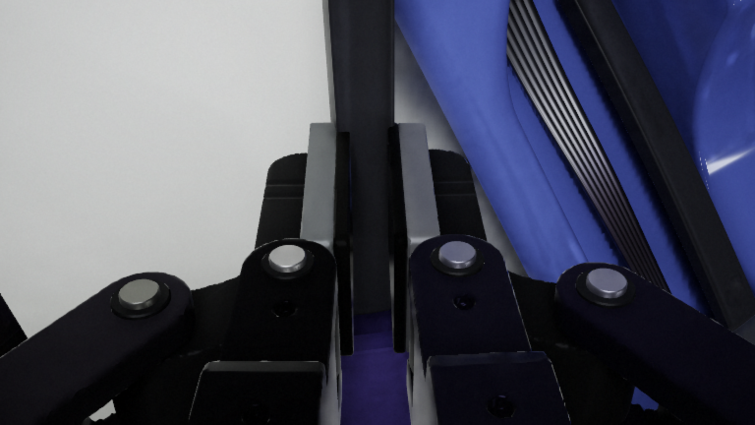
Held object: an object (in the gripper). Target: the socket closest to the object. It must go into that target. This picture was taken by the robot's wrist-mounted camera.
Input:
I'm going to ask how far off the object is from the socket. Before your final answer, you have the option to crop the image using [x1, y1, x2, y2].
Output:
[200, 130, 450, 380]
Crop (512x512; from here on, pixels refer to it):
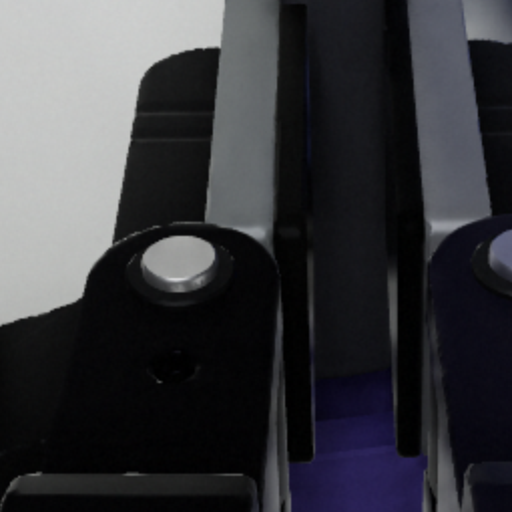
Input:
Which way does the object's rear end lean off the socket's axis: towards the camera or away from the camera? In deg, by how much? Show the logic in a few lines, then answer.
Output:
If it were straight, the object would be seen about 54° from end-on
It's seen about 54° from end-on
Its rear end leans 54 - 54 = 0°
Answer: 0°
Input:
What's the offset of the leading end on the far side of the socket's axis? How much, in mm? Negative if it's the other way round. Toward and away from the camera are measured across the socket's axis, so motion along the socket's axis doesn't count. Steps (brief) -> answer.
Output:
Leading end at (341, 352), socket at (343, 384)
Gap along the axis ≈ 3.0 mm
Pushed straight in, it lands at (342, 378)
Its miss has a component of 6.4 px away from the camera
Scale that way ≈ 6.23 px/mm
Offset = 6.4 / 6.23 = 1.0 mm
Answer: 1.0
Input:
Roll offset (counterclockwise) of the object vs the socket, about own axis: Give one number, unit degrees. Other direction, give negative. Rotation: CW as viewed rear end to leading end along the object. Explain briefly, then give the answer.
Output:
Across its leading end, its midline runs from (298, 358) to (384, 346)
Matched to the socket, that would run from (298, 358) to (385, 347)
So it's rolled about 2° counterclockwise
Answer: 2
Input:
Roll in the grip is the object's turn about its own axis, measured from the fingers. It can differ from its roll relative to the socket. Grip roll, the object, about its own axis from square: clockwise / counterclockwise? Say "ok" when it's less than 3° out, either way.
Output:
Counterclockwise
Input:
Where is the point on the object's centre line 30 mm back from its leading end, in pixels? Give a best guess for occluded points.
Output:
(332, 72)
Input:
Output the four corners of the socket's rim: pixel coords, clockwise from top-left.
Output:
(278, 360), (390, 347), (411, 410), (293, 424)
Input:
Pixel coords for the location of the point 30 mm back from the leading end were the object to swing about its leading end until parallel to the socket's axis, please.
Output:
(335, 70)
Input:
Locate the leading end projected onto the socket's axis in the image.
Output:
(343, 358)
